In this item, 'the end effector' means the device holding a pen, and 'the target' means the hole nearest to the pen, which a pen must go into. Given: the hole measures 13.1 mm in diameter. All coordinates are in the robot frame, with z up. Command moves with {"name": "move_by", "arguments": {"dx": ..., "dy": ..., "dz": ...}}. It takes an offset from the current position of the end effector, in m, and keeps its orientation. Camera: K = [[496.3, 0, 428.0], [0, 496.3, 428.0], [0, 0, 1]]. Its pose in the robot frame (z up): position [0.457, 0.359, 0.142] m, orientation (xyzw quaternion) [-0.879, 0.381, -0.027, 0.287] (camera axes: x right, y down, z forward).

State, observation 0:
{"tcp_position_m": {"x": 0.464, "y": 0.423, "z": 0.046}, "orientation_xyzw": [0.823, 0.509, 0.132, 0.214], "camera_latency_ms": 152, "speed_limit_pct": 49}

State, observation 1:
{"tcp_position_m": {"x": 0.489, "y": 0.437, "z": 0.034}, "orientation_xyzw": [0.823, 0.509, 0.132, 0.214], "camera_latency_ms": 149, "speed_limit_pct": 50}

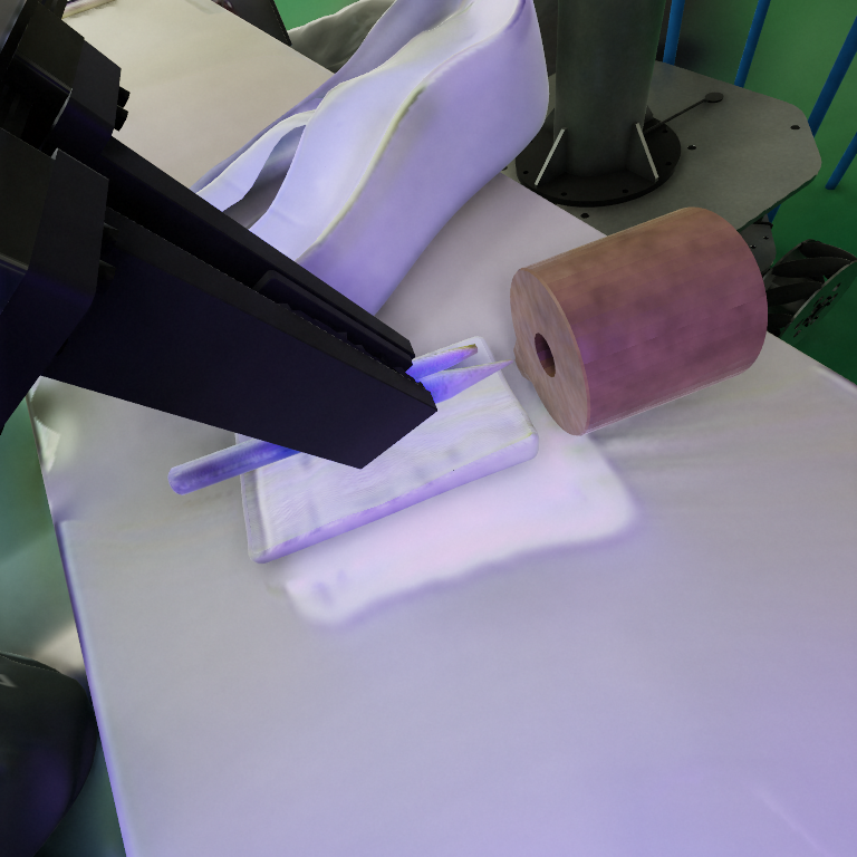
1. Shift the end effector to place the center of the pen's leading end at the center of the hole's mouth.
{"name": "move_by", "arguments": {"dx": 0.008, "dy": -0.005, "dz": -0.002}}

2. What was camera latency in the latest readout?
149 ms

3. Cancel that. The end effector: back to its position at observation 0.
{"name": "move_by", "arguments": {"dx": -0.025, "dy": -0.014, "dz": 0.012}}
